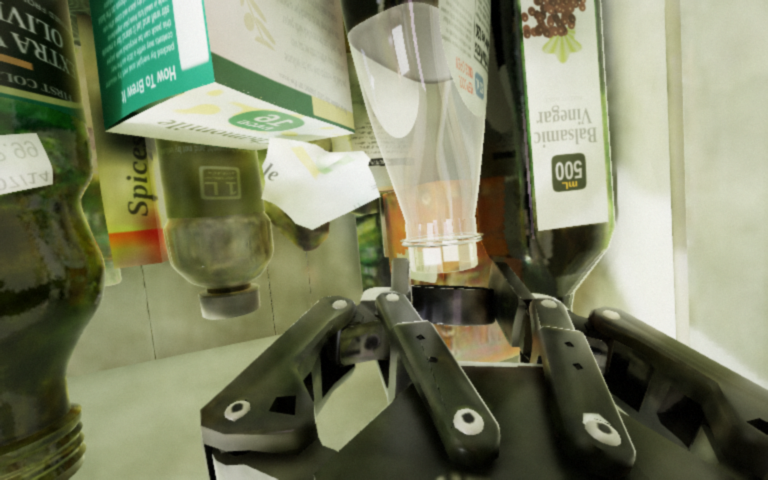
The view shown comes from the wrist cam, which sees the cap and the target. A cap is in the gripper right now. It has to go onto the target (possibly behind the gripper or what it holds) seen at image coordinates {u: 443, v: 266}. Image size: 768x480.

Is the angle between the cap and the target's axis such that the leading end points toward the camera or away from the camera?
away
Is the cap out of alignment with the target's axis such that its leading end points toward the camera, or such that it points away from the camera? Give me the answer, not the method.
away
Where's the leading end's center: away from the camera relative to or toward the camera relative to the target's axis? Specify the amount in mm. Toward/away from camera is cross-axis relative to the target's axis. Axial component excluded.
Can't tell exactly from this view: somewhere between 17.0 mm toward and 5.0 mm toward. I'd look again from closer, or from another side.
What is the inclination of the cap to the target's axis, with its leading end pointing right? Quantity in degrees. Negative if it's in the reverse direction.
4.9
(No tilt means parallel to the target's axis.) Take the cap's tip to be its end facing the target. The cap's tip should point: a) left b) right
a
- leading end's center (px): (450, 286)
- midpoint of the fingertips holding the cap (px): (447, 278)
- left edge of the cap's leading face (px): (409, 285)
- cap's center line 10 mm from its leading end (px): (450, 308)
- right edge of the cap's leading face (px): (493, 287)
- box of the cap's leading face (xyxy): [409, 284, 493, 288]
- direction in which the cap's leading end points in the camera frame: [0.02, -1.00, 0.08]
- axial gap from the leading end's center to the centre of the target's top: 6.8 mm
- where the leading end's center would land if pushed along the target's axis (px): (449, 271)
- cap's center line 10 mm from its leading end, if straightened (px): (452, 307)
